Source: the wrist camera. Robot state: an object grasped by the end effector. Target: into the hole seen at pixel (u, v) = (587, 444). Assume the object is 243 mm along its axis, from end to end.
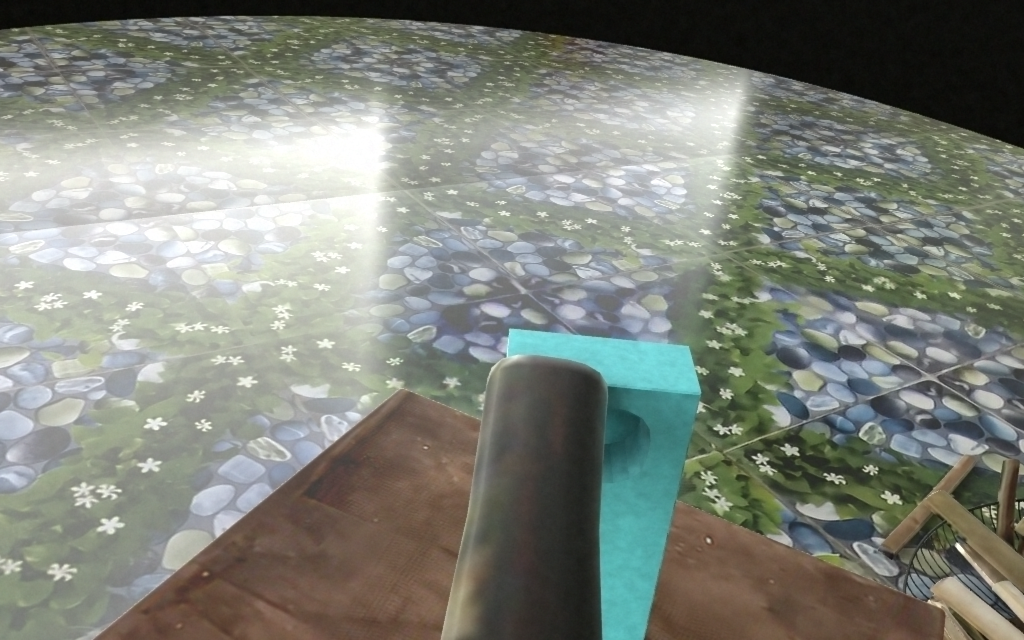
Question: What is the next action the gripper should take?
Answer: Tilt the object's back end 3° right and 3° to the far side, pivoting on its leading end. Shift the object 9.7 mm right and 17.5 mm to the far side. Then slide it straight in.
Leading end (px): [546, 393]
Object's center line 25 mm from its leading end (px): [540, 451]
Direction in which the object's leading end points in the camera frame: [0.08, -0.43, 0.90]
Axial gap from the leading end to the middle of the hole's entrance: 2.8 mm
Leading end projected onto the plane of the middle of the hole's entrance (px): [546, 386]
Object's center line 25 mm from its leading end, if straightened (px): [546, 456]
